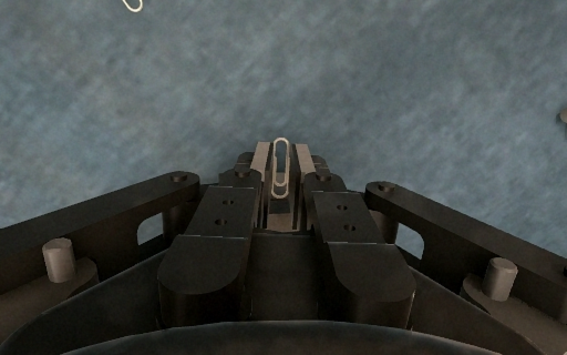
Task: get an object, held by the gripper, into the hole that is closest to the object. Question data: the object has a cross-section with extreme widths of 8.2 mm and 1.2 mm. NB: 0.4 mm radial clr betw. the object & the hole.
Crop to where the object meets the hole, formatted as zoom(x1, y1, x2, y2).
zoom(210, 110, 330, 230)
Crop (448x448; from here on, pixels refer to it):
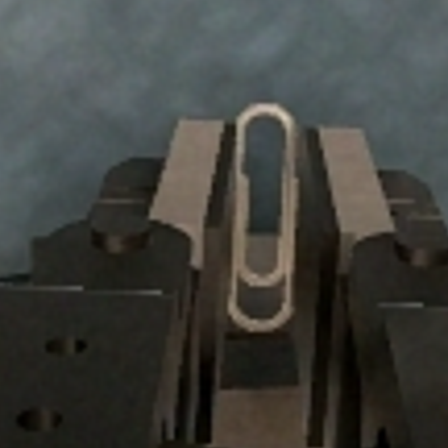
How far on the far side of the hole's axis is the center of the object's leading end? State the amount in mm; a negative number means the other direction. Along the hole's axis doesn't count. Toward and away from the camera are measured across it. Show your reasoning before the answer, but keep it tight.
Leading end at (258, 330), hole at (257, 335)
Gap along the axis ≈ 2.7 mm
Pushed straight in, it lands at (257, 349)
Its miss has a component of 14.1 px to the near side
Scale that way ≈ 3.56 px/mm
Offset = 14.1 / 3.56 = 4.0 mm
Final answer: -4.0
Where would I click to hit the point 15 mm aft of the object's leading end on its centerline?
(264, 215)
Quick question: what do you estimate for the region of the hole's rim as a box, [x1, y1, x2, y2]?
[220, 331, 294, 340]
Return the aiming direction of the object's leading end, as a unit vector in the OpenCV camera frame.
[-0.06, 0.93, 0.37]
